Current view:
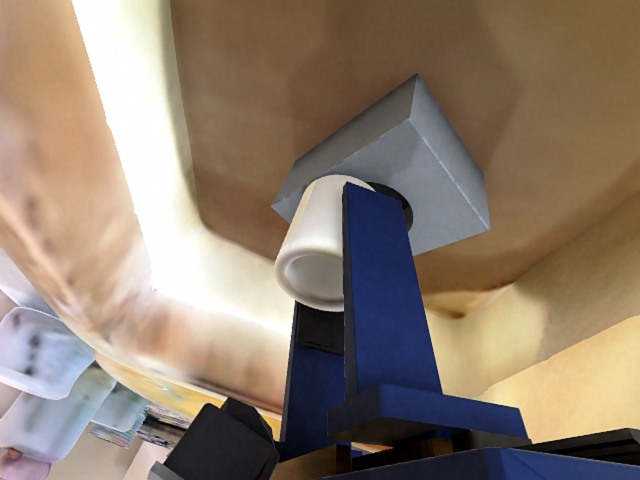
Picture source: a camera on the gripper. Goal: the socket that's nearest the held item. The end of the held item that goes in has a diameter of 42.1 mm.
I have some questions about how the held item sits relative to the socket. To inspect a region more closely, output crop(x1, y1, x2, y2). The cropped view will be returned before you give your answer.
crop(250, 90, 470, 310)
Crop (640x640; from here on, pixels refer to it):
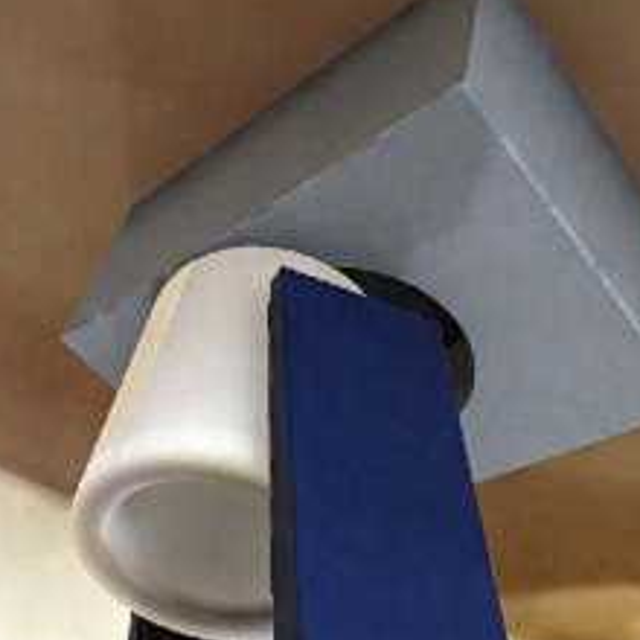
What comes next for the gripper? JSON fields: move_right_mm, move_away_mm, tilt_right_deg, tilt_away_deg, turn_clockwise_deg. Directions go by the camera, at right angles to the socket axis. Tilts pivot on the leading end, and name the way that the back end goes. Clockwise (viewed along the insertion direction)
{"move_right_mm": 14.5, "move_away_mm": 1.2, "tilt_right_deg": -2, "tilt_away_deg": 2, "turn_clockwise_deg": 0}
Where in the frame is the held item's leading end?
(268, 345)
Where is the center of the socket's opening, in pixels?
(347, 368)
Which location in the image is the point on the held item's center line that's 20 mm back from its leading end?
(246, 424)
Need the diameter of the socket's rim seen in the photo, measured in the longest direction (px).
249
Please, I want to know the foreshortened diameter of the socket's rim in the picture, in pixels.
182
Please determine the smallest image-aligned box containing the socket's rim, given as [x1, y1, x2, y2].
[228, 268, 474, 453]
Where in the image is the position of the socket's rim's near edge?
(378, 272)
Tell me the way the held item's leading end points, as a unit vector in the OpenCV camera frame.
[0.22, -0.70, 0.69]
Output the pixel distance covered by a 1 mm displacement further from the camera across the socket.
4.2
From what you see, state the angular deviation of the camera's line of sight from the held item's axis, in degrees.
41
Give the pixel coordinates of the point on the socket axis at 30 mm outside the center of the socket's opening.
(318, 496)
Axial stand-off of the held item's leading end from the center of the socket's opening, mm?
1.0 mm
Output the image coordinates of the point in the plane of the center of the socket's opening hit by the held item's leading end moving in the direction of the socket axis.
(269, 341)
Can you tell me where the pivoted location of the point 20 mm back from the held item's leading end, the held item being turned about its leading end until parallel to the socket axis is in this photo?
(242, 426)
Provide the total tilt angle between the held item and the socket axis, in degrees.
3
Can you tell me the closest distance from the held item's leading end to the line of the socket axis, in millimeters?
14.6
